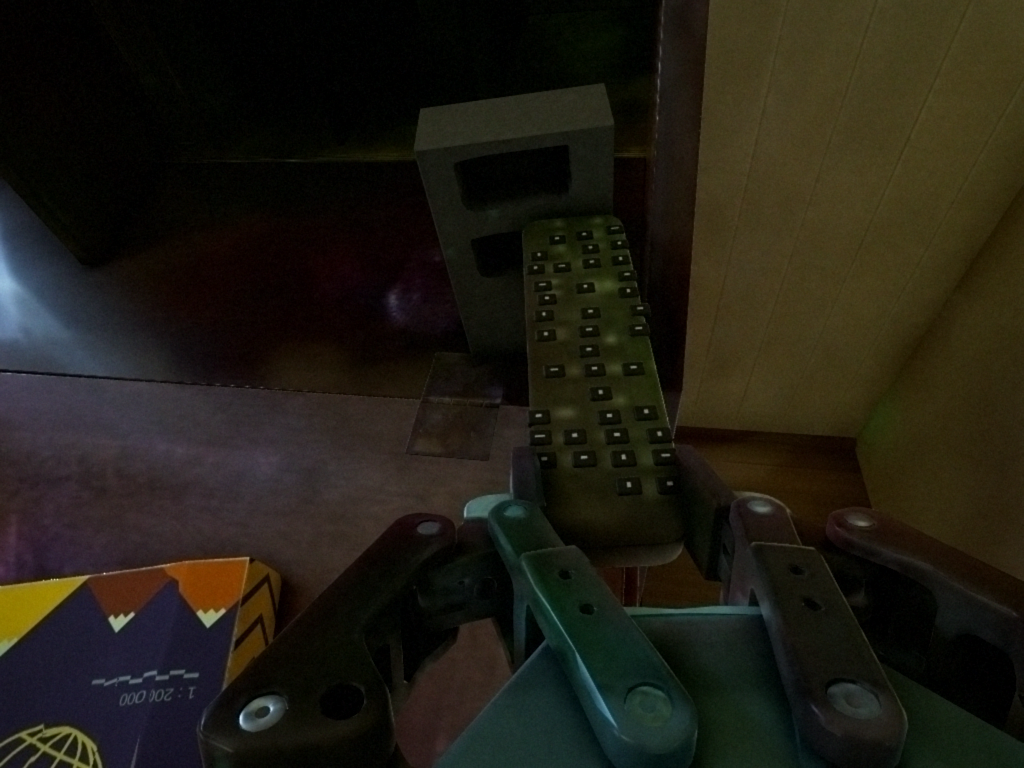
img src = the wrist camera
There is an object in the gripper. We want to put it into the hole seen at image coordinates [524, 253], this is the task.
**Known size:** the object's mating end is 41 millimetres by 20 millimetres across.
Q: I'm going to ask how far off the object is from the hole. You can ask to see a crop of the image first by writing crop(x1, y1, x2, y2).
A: crop(300, 130, 820, 650)
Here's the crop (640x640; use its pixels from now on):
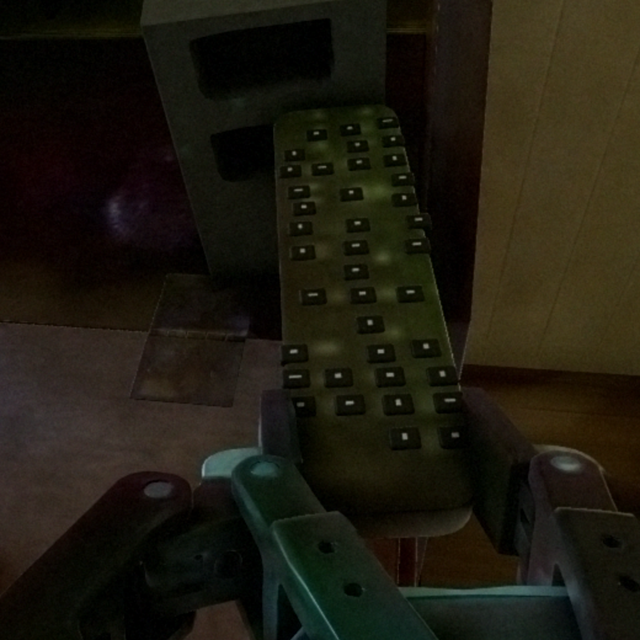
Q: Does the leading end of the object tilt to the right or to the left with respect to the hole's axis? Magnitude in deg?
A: 0 deg
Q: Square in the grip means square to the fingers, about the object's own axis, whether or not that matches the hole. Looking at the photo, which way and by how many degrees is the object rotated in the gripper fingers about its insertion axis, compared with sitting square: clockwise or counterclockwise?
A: counterclockwise, 7°
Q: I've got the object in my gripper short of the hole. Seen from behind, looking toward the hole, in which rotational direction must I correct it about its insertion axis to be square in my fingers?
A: Clockwise
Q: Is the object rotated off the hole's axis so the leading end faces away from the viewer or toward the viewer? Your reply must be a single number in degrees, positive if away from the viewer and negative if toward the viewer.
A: 1
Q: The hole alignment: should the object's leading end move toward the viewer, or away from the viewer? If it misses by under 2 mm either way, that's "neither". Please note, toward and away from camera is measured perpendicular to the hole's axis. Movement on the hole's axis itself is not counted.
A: Away
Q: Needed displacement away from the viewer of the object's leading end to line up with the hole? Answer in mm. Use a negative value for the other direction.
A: 9
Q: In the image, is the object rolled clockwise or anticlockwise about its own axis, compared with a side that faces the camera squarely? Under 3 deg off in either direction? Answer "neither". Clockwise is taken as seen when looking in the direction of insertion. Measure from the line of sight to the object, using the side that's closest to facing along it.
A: Clockwise
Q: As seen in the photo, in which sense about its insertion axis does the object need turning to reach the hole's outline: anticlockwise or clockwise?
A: anticlockwise
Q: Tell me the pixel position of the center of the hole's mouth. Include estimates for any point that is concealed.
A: (276, 151)
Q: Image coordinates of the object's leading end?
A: (333, 127)
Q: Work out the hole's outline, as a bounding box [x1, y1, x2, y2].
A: [208, 116, 340, 183]
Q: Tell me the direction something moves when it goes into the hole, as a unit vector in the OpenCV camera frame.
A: [-0.02, -0.79, 0.62]
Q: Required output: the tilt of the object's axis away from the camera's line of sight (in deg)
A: 37 deg
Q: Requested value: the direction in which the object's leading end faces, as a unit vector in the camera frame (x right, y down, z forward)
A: [-0.02, -0.78, 0.63]
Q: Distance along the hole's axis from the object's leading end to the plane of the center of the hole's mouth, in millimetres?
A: 2 mm
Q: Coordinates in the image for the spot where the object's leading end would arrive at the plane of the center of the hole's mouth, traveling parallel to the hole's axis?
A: (332, 123)
